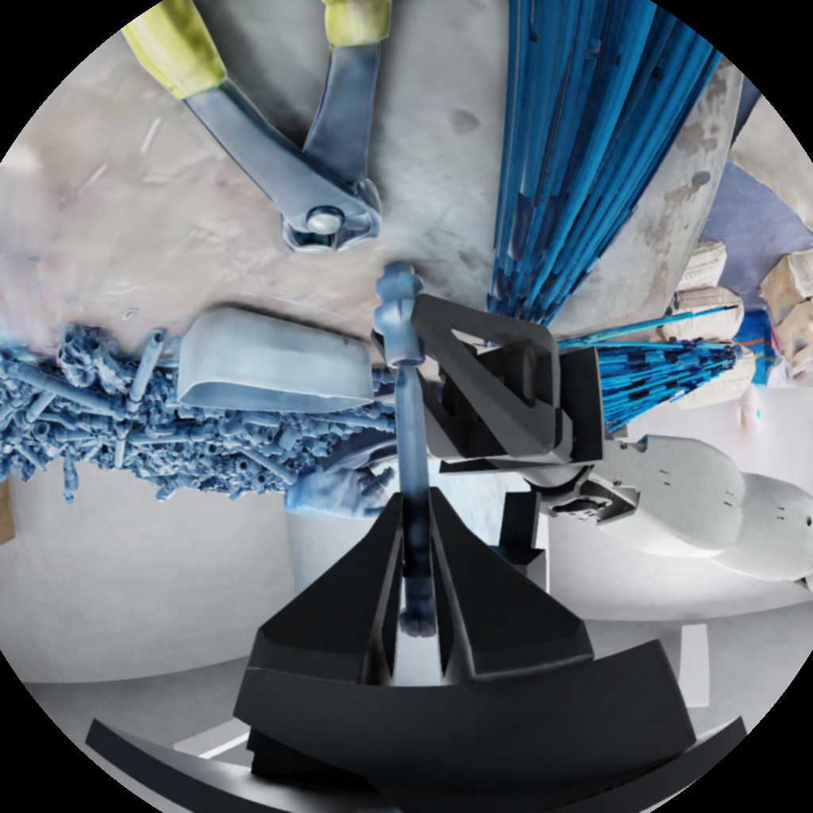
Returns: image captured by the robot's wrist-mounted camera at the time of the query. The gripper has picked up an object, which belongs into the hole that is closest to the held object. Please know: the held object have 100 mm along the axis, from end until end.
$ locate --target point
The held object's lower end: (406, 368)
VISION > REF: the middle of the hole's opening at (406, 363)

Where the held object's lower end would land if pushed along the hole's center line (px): (405, 362)
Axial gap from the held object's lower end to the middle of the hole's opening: 2 mm

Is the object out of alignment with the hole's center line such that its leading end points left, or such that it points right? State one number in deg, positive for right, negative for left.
1

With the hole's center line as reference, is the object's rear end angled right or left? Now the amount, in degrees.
Left, 1°

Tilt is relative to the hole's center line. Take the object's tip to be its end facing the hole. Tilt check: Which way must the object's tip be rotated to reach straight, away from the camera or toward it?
The tip must be rotated 4° toward the camera.

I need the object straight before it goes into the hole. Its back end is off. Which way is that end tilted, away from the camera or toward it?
Toward the camera.

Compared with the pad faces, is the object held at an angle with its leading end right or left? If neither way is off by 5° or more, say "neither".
neither
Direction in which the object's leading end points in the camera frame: [-0.07, -0.97, 0.21]
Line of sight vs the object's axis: 71°
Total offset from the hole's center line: 0 mm
